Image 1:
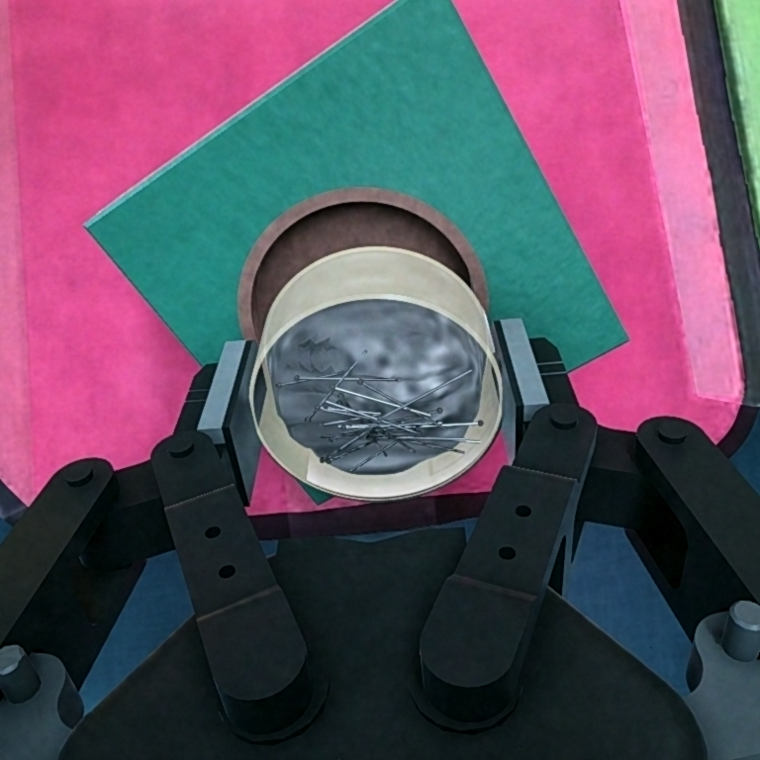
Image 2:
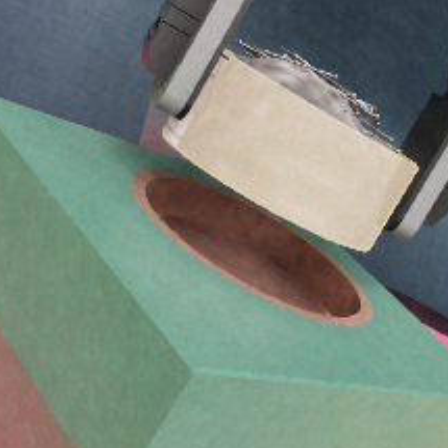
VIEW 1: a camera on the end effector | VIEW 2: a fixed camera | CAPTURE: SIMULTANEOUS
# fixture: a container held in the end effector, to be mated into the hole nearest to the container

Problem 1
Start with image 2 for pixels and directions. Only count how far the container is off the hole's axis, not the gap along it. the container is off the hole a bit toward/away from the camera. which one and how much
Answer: away, 4.5 mm
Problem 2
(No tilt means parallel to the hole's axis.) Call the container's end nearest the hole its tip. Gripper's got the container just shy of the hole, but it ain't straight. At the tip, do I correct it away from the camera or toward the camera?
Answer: Away
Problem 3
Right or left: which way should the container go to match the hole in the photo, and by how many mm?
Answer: Right, 4.7 mm
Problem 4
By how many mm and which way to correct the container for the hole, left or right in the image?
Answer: 4.7 mm right
